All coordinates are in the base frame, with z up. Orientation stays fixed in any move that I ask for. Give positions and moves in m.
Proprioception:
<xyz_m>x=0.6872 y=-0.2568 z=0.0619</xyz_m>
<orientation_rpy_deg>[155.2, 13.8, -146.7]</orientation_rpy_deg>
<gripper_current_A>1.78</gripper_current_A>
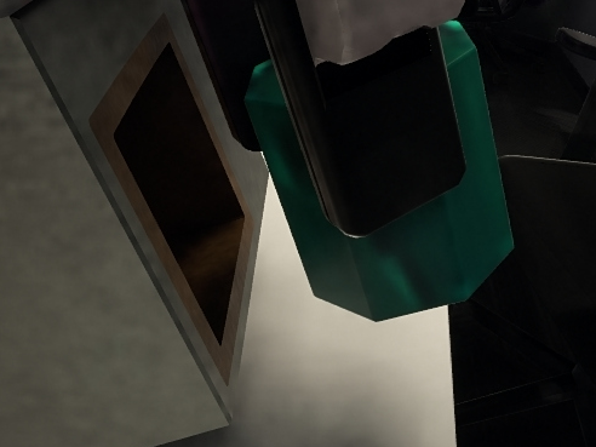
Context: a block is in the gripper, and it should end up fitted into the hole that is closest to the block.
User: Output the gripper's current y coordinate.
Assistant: -0.2568 m

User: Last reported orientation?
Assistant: [155.2, 13.8, -146.7]

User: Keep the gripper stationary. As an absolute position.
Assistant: x=0.6872 y=-0.2568 z=0.0619
